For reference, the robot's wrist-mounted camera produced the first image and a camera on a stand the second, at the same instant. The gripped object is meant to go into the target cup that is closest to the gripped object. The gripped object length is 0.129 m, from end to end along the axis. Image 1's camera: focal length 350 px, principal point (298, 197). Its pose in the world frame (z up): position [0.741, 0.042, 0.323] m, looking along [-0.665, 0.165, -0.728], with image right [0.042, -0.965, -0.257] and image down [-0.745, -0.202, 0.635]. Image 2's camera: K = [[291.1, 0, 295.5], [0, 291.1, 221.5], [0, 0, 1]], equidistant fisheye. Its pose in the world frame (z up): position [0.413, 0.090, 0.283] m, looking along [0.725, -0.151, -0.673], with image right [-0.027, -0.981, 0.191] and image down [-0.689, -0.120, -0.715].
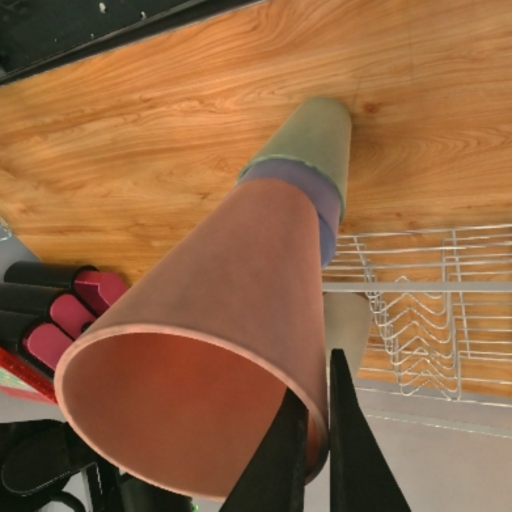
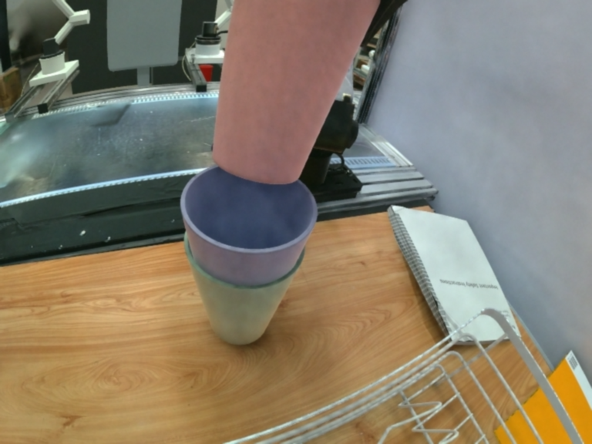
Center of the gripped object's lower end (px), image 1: (270, 220)
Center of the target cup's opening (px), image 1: (274, 236)
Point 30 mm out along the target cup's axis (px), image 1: (259, 270)
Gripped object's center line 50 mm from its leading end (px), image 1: (251, 270)
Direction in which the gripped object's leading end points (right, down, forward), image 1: [0.13, -0.45, 0.88]
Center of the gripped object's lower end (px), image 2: (255, 166)
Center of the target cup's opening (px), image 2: (249, 199)
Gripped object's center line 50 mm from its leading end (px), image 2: (275, 95)
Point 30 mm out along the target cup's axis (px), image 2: (254, 158)
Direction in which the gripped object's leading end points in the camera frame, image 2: [-0.29, 0.85, 0.45]
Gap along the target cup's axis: 8.7 mm
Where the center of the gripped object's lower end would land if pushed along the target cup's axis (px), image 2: (254, 176)
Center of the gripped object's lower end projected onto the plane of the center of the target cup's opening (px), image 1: (275, 211)

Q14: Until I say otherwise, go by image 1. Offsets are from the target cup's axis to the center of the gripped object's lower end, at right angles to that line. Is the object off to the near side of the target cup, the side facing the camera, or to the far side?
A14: near

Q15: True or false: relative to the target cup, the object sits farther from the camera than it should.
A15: False

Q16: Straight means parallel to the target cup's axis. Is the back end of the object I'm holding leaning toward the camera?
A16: Yes.

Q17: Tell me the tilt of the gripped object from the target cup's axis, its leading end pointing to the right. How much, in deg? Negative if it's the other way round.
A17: -2

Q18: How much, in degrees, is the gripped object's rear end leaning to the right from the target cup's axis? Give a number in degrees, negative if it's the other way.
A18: 2
